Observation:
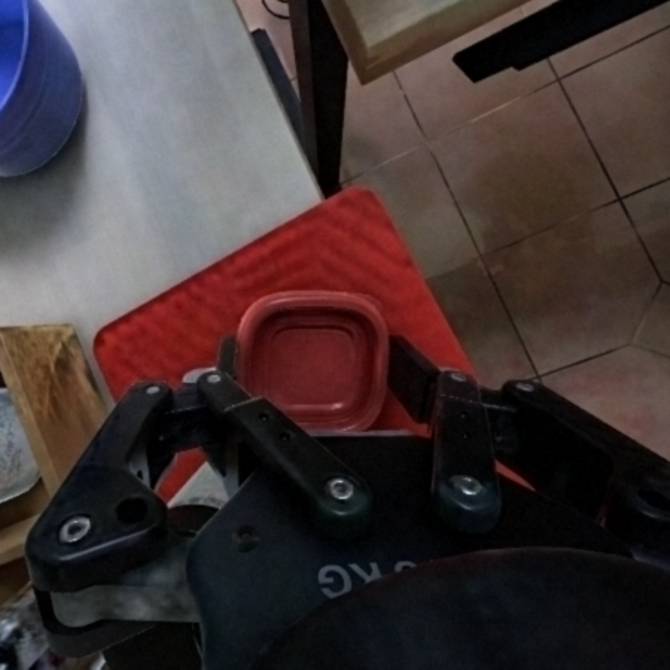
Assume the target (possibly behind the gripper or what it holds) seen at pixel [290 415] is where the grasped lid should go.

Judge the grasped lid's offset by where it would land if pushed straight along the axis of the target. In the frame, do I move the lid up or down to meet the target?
down
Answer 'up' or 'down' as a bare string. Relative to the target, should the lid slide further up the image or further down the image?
down
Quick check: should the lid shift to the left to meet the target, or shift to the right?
It should shift to the left.
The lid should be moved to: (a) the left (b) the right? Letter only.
a
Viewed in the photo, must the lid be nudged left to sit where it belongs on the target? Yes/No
Yes
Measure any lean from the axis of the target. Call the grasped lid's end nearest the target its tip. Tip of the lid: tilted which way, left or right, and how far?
13.1° to the left
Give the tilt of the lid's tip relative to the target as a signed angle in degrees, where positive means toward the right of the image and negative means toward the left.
-13.1°
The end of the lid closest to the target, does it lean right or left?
It leans left.
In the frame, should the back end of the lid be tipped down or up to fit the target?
up
